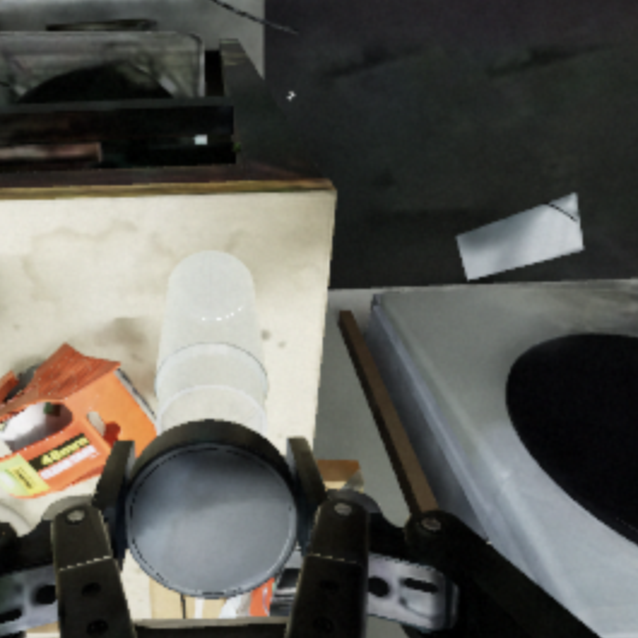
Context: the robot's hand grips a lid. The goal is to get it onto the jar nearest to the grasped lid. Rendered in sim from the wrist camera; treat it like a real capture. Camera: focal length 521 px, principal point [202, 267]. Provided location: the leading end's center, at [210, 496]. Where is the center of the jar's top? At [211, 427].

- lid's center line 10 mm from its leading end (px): [210, 518]
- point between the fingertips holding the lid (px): [210, 461]
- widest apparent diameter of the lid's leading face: 168 px
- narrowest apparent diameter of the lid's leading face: 151 px
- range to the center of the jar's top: 19.8 cm
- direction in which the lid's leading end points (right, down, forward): [0.02, -0.18, 0.98]
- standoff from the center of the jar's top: 3.32 cm
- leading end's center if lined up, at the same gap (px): [211, 508]
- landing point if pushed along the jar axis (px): [210, 417]
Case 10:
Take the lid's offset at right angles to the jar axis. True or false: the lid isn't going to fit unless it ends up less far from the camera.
False
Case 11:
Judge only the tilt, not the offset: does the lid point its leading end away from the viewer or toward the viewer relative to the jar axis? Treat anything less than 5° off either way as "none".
away
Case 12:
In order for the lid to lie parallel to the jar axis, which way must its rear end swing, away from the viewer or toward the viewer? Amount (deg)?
18° away
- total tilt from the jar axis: 18°
